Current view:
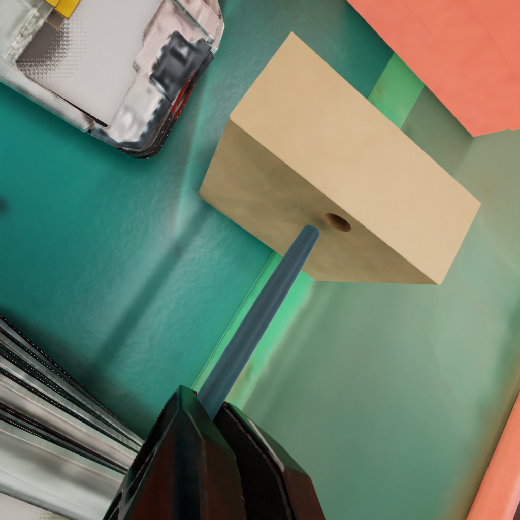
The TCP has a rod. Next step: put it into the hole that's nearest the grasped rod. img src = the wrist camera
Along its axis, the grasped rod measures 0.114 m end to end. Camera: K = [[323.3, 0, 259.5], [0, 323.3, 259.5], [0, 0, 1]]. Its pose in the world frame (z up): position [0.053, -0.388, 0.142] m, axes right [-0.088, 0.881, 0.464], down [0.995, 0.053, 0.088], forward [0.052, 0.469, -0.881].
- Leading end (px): (313, 228)
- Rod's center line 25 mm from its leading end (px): (268, 302)
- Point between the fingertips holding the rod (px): (201, 405)
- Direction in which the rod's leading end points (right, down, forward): [0.52, -0.83, 0.20]
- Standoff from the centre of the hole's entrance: 3 mm
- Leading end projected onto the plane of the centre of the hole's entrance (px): (319, 219)
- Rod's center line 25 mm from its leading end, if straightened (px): (268, 302)
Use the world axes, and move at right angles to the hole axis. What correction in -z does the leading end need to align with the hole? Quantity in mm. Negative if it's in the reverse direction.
-6
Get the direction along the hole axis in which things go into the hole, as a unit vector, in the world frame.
[-0.86, 0.51, 0.00]
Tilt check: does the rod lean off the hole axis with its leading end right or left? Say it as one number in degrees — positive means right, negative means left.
0
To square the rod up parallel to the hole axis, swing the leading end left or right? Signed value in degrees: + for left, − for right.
0
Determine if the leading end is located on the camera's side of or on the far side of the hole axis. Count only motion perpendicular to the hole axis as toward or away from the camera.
Far side
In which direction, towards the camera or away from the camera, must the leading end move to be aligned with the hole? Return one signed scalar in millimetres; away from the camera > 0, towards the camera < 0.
-4
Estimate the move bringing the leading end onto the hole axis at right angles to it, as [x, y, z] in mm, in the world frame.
[0.9, 1.6, 6.2]
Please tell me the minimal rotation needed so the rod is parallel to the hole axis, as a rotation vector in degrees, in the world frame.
[0, 0, 0]
